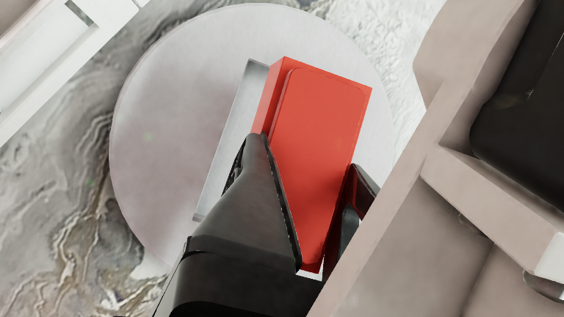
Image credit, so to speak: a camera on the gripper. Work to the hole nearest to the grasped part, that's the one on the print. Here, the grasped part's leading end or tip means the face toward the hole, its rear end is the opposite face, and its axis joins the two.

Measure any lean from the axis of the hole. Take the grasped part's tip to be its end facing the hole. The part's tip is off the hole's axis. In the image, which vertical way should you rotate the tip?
Up
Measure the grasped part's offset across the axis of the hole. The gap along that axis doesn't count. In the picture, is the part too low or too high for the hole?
It's too high in the picture.
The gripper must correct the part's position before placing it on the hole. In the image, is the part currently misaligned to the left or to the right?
To the right
